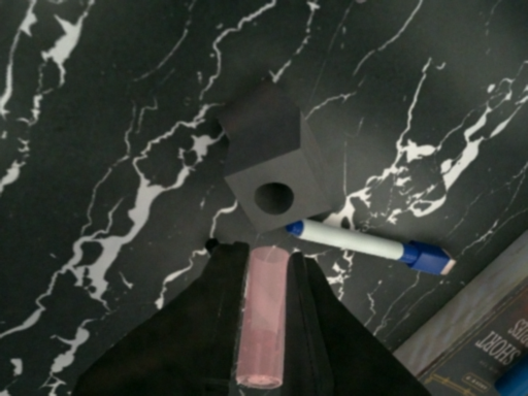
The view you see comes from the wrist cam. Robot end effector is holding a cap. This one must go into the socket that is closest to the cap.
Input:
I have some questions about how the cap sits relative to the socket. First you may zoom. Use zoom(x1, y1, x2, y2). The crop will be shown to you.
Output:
zoom(150, 76, 470, 396)
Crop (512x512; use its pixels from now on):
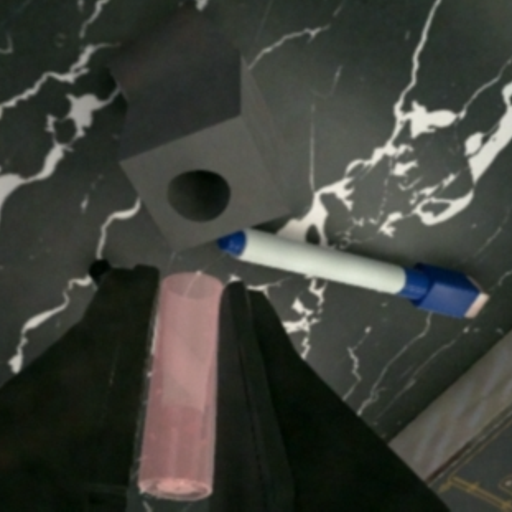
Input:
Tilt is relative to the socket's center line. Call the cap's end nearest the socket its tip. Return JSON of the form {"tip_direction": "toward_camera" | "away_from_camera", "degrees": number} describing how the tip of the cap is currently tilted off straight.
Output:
{"tip_direction": "toward_camera", "degrees": 22}
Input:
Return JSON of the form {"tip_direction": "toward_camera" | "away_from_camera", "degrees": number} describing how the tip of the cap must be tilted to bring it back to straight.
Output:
{"tip_direction": "away_from_camera", "degrees": 22}
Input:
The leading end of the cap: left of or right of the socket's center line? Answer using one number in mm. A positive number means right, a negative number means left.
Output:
0
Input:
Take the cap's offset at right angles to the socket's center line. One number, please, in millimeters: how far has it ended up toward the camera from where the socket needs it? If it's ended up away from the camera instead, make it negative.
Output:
-3 mm
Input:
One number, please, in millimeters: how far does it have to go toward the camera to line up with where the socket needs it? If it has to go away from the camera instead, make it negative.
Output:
+3 mm
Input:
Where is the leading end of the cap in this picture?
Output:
(193, 286)
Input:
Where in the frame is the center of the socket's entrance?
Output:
(198, 195)
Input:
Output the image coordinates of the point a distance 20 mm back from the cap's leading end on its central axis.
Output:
(184, 386)
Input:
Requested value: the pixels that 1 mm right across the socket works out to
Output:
4.7
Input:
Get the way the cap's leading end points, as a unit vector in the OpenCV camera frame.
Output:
[0.08, -0.84, 0.54]
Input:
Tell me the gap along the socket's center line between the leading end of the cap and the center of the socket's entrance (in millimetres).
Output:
26 mm
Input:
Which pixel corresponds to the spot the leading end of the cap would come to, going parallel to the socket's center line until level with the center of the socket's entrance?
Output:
(198, 206)
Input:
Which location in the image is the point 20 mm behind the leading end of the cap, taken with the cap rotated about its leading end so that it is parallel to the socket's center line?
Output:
(188, 362)
